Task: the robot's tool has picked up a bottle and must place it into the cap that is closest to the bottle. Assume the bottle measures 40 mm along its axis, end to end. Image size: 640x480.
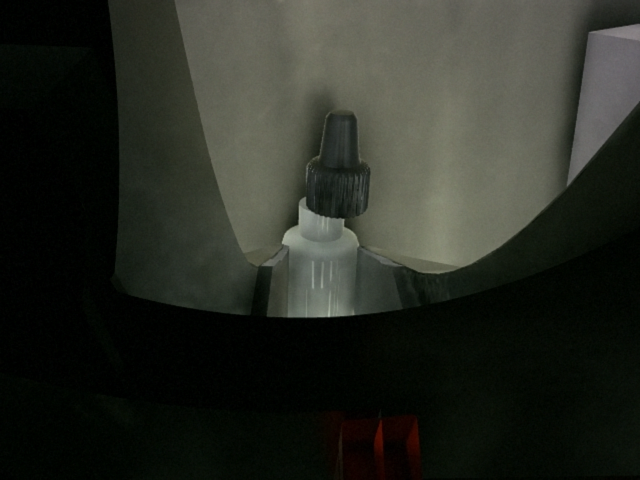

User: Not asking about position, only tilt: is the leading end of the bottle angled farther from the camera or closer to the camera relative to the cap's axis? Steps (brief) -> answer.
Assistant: Leading end at (322, 203)
30 mm back along its center line: (318, 298)
If it were straight, that would be at (317, 296)
The difference has a component of 2.0 px closer to the camera
At about 2.1 px/mm, that's 2.0 / 2.1 = 1.0 mm
Its back end leans asin(1.0 / 30) = 2° that way, so its leading end points farther from the camera
=> farther

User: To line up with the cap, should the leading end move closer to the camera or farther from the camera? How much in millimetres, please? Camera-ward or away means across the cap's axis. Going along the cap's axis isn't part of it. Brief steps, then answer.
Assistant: Leading end at (322, 203), cap at (336, 206)
Gap along the axis ≈ 0.3 mm
Pushed straight in, it lands at (322, 202)
Its miss has a component of 2.9 px farther from the camera
Scale that way ≈ 1.68 px/mm
Offset = 2.9 / 1.68 = 1.7 mm
=> 1.7 mm closer

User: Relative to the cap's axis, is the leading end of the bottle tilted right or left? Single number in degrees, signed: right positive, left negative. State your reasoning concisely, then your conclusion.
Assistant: Leading end at (322, 203)
30 mm back along its center line: (318, 298)
If it were straight, that would be at (317, 296)
The difference has a component of 0.3 px right
At about 3.45 px/mm, that's 0.3 / 3.45 = 0.1 mm
Its back end leans asin(0.1 / 30) = 0° that way
=> 0
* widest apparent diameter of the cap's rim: 51 px
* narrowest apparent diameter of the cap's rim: 22 px
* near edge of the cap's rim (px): (336, 217)
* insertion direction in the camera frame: [0.04, -0.87, -0.50]
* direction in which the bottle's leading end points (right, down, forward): [0.04, -0.88, -0.47]
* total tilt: 2 degrees
